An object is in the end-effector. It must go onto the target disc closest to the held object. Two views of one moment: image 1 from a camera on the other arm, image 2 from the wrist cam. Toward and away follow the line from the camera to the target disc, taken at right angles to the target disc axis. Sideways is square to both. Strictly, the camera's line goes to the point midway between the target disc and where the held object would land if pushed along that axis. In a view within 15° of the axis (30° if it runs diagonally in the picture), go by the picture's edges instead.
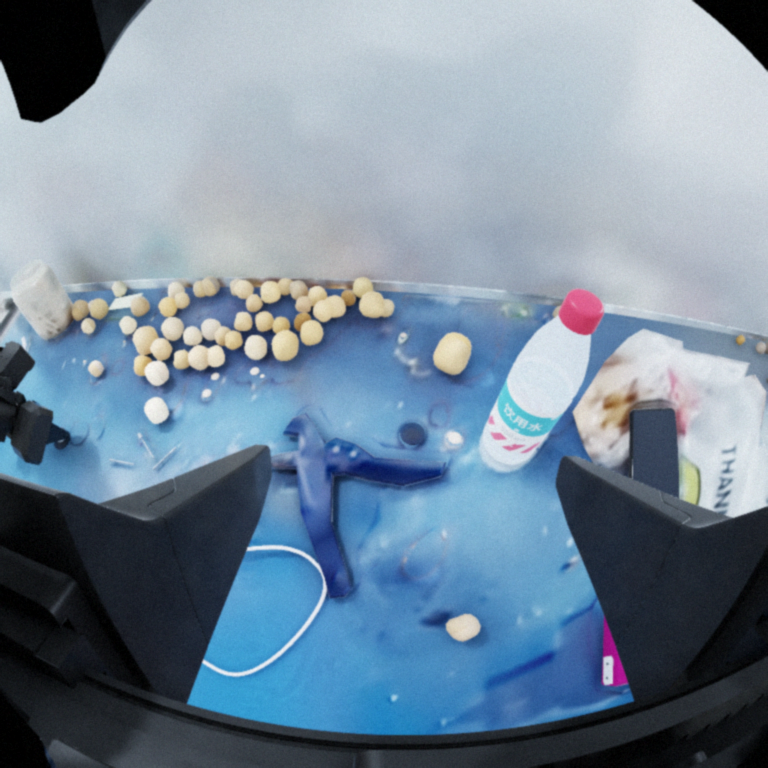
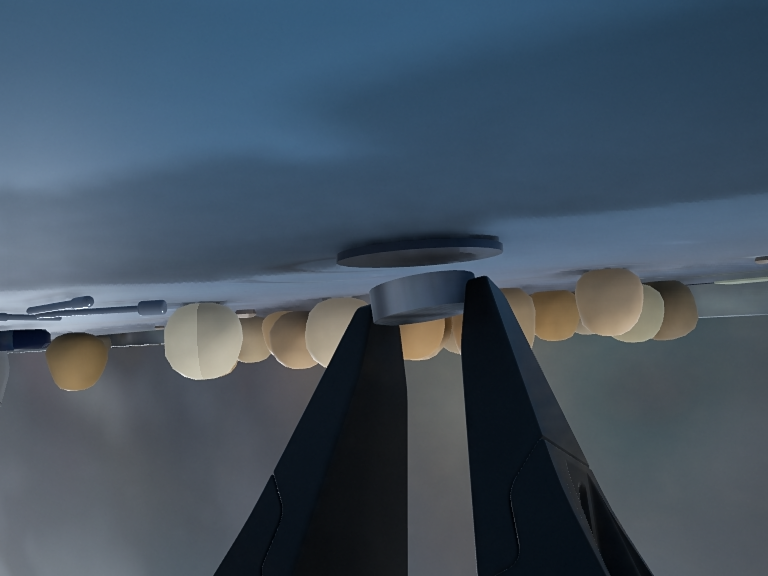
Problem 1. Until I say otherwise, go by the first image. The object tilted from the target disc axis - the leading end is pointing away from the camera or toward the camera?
Toward
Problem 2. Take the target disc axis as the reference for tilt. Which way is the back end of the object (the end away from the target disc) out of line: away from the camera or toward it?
Away from the camera
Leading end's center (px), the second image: (421, 284)
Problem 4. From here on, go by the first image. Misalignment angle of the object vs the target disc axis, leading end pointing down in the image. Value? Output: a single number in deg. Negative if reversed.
-5
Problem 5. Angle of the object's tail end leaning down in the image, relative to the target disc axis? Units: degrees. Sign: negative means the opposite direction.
+5
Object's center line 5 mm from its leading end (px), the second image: (426, 310)
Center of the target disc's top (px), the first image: (61, 439)
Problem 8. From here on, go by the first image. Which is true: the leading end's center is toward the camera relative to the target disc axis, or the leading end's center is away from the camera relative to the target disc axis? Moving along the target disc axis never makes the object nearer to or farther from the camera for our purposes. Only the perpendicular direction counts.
Toward
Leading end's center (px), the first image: (62, 435)
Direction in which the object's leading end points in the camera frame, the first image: [0.12, 0.56, 0.82]
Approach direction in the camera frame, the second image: [-0.07, -1.00, 0.06]
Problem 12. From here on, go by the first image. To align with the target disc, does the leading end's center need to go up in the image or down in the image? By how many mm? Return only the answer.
Down, 5 mm
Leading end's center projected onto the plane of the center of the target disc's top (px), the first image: (64, 437)
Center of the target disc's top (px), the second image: (419, 258)
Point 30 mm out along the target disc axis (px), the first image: (49, 428)
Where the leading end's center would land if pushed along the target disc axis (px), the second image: (420, 261)
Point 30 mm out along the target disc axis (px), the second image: (430, 426)
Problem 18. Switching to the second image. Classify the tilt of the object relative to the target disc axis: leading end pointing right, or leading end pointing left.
Left
